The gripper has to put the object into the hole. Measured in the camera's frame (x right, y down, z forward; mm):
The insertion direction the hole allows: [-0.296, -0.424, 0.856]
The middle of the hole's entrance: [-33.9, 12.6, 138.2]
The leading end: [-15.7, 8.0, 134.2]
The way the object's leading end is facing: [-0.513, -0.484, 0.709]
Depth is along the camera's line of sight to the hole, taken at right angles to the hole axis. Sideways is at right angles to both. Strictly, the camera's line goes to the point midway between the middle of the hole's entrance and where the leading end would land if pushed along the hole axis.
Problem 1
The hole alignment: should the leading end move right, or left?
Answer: Left

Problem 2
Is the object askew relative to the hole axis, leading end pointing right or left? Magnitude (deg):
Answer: Left, 12.5 deg

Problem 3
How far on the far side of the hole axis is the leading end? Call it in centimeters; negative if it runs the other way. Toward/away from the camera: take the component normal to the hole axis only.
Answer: -0.3

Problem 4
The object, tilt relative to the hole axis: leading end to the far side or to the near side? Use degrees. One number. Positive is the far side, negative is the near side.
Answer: -9.1
